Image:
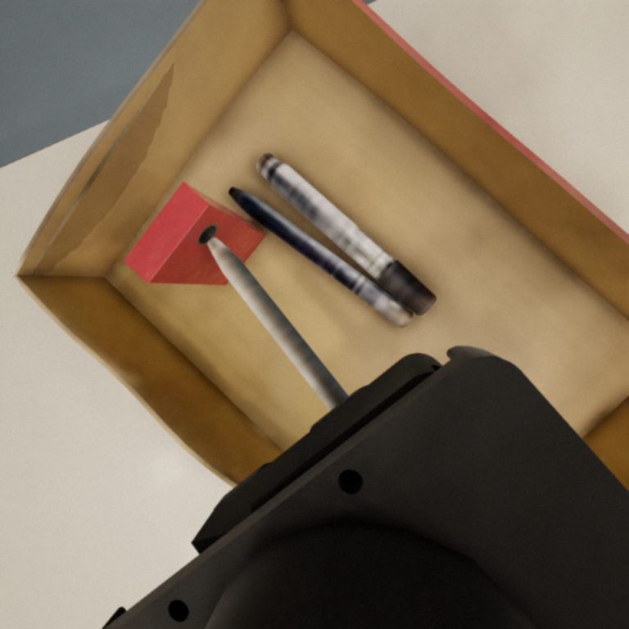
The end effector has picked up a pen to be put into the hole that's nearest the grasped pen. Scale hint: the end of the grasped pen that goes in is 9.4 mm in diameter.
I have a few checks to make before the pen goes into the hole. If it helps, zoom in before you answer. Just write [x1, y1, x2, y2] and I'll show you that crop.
[180, 220, 280, 320]
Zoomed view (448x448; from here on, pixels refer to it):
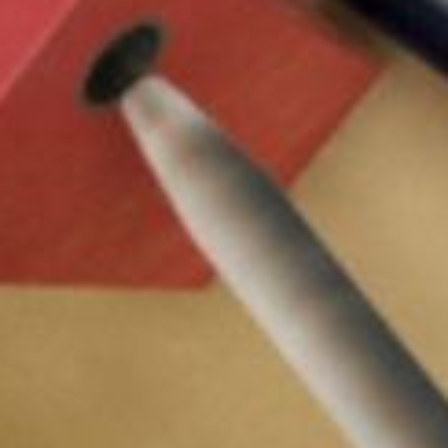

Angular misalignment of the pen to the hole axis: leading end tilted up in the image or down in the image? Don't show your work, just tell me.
up

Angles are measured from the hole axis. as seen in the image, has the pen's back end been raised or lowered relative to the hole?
it's been lowered.

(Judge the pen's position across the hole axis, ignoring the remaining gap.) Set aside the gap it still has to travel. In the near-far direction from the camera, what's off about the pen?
It's too far from the camera.

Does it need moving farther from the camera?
No.

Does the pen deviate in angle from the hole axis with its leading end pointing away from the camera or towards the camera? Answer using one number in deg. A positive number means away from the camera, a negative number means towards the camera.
7

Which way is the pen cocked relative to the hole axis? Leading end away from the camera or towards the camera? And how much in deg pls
7° away

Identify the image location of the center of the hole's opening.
[122, 64]

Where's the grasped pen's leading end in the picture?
[143, 95]

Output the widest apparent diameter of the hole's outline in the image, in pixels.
102

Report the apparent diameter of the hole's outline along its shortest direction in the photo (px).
44

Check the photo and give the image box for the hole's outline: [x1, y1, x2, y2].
[84, 24, 159, 104]

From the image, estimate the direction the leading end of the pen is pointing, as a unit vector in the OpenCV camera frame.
[-0.62, -0.76, 0.18]

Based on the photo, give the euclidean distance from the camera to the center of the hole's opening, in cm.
18.4 cm

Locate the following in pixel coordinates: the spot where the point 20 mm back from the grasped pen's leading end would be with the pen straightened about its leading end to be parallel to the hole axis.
[274, 212]

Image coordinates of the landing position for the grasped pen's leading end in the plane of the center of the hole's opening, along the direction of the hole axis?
[126, 80]
